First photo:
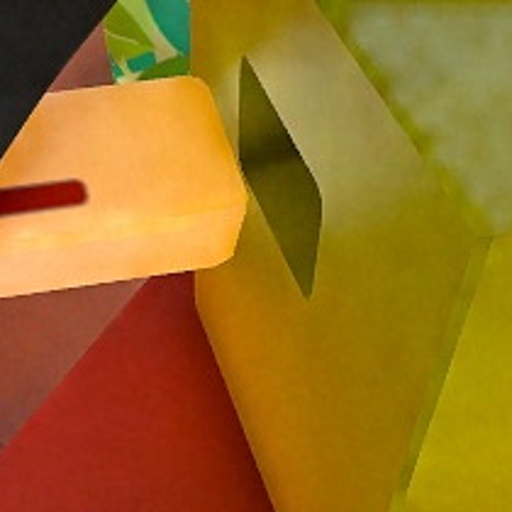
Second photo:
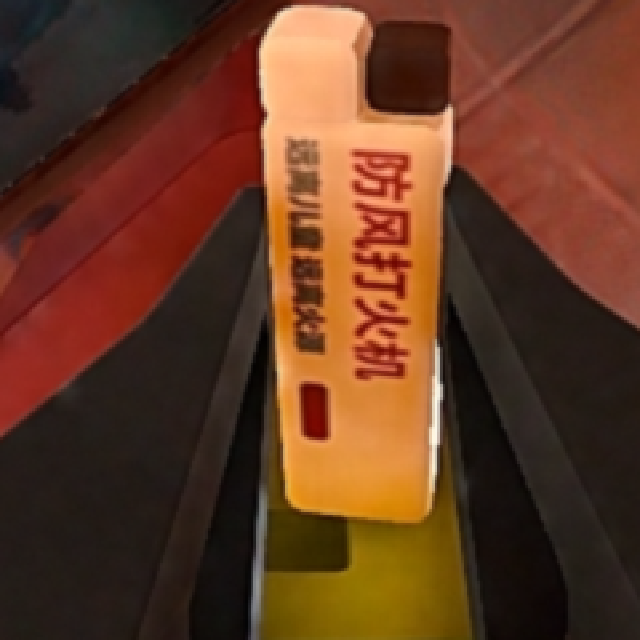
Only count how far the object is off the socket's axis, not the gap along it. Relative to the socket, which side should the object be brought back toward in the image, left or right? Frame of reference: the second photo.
Left
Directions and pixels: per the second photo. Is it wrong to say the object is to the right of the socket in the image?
No
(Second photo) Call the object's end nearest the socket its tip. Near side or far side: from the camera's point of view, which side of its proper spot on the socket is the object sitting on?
Far side
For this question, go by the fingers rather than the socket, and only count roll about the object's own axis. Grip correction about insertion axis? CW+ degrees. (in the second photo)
-11°
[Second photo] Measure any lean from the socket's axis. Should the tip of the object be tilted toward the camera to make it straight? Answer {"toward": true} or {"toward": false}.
{"toward": true}
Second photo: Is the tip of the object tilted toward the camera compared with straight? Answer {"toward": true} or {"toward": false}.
{"toward": false}
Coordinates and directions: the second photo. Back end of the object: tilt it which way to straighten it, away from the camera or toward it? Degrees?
Away from the camera, 7°
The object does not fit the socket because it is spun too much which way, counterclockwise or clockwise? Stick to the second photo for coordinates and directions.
clockwise
